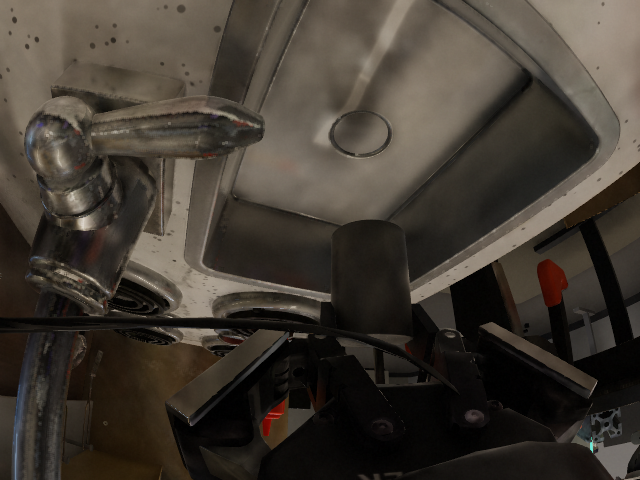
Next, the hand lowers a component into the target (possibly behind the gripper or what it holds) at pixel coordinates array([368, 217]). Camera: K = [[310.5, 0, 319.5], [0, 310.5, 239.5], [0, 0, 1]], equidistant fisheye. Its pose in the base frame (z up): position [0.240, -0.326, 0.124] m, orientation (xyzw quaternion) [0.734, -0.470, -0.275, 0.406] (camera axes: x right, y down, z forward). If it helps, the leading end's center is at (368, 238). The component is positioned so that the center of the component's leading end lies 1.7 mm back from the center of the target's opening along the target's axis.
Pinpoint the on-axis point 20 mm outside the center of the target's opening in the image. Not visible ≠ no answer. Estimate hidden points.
(371, 250)
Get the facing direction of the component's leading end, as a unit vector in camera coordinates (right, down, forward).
[0.03, -0.88, 0.47]
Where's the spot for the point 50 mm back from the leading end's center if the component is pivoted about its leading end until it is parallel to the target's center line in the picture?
(372, 321)
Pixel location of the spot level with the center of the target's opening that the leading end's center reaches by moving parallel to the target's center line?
(368, 236)
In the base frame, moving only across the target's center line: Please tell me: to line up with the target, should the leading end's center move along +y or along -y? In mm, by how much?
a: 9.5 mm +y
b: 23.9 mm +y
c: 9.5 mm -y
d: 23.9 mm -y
a
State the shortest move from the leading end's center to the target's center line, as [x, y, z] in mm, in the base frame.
[16.3, 9.5, 0.0]
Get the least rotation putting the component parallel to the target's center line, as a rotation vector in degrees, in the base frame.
[-1, 3, 0]
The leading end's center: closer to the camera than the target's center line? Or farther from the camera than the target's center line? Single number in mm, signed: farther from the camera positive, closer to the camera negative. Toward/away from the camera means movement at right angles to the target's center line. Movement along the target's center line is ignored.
18.9
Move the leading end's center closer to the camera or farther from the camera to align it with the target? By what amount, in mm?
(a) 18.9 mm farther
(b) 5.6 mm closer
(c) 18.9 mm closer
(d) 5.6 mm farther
c
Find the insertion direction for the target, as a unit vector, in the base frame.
[0.00, 0.00, -1.00]
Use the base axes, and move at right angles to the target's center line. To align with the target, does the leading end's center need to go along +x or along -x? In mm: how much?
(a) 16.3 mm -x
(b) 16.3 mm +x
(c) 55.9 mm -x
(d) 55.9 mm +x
b
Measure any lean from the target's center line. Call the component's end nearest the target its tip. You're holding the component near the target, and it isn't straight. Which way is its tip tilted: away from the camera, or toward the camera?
toward
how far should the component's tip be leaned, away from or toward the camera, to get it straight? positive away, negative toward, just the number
+3°
